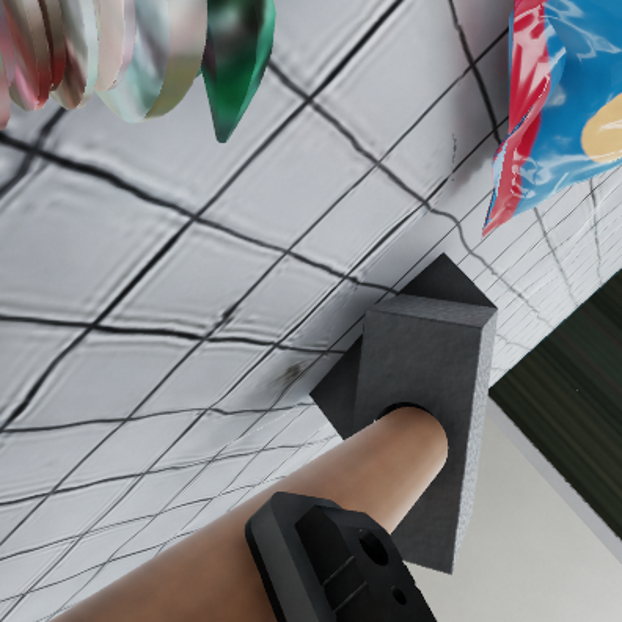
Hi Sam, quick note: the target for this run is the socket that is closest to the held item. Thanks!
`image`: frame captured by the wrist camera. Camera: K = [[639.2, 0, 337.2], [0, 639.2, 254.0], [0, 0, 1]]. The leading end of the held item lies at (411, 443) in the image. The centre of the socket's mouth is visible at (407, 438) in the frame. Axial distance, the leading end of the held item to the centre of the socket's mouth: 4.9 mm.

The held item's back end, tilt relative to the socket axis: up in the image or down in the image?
up
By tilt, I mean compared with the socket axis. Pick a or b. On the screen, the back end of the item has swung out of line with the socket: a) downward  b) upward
b
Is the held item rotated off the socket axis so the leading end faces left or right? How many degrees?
1° right
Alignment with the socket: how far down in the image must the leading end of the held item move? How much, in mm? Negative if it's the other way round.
0
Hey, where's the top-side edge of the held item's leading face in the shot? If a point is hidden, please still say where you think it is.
(412, 406)
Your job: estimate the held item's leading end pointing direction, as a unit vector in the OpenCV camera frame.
[0.34, 0.07, 0.94]
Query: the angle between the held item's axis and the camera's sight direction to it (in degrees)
18
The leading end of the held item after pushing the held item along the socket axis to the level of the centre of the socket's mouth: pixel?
(414, 439)
